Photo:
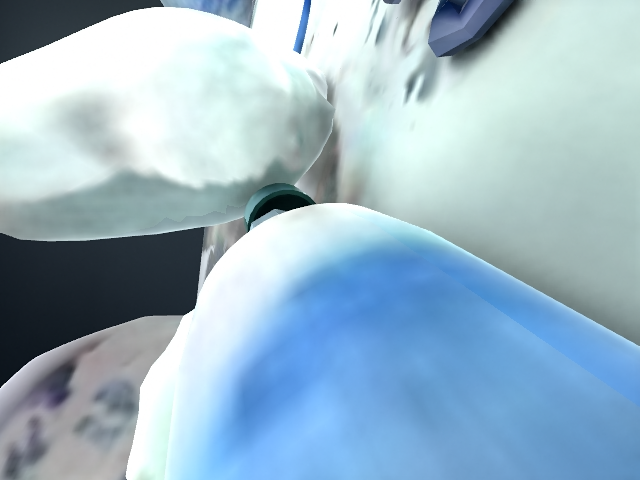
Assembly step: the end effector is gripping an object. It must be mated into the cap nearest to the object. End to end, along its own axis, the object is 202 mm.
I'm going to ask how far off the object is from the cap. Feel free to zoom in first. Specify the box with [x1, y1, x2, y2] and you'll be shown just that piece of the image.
[180, 150, 490, 460]
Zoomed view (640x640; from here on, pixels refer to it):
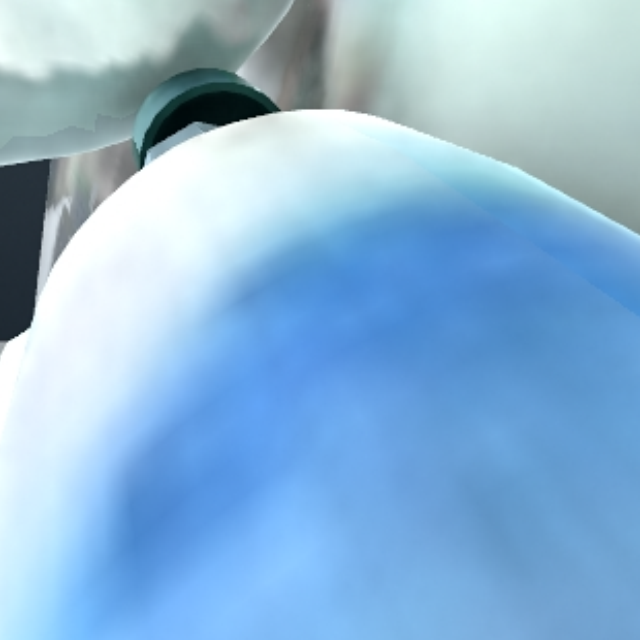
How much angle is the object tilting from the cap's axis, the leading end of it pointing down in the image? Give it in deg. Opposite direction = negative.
-1
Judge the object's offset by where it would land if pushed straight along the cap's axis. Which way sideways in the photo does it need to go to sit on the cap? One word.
right
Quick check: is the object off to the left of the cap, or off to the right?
It's off to the left.
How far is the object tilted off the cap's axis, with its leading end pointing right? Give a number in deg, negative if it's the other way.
1
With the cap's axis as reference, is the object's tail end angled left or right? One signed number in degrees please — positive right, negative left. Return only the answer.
-1
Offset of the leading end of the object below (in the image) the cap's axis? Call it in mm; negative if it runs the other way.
4.2
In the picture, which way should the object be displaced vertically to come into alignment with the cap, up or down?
Up
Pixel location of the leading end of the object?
(204, 185)
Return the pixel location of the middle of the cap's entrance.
(219, 159)
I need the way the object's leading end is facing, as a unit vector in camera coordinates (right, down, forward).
[-0.35, -0.40, 0.85]
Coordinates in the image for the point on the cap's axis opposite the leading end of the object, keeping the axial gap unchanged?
(223, 164)
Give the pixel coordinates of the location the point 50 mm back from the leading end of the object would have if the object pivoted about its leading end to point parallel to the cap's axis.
(289, 326)
